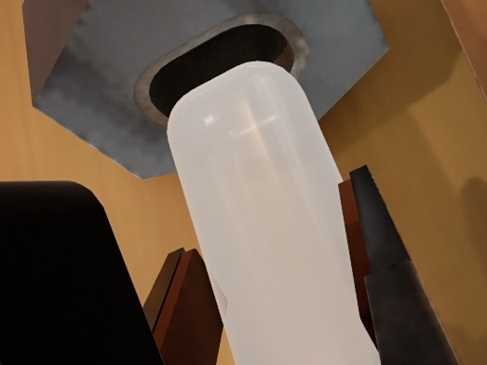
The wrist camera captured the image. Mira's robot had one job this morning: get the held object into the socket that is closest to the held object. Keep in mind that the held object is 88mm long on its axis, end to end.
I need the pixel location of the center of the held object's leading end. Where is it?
[224, 85]
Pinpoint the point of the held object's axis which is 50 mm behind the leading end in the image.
[295, 277]
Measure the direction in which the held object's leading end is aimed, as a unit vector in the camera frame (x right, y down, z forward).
[-0.31, -0.85, 0.43]
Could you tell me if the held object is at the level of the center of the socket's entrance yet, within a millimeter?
Yes
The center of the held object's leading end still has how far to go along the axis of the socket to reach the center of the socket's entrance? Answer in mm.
0.7 mm
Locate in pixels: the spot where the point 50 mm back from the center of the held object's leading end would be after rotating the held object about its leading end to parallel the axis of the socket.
[288, 269]
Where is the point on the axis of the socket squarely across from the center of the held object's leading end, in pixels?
[223, 80]
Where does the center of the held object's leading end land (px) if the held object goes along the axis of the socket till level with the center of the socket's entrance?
[223, 83]
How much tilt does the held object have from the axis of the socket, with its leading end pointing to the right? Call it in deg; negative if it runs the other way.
-1
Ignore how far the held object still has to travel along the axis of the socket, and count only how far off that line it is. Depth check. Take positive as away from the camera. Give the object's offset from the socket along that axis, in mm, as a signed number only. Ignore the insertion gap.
+2.0
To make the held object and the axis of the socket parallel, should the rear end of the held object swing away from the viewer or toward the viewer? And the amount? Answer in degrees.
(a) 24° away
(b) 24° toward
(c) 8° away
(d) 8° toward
d
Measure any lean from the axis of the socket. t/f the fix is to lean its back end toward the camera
true
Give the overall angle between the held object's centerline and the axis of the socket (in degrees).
8°
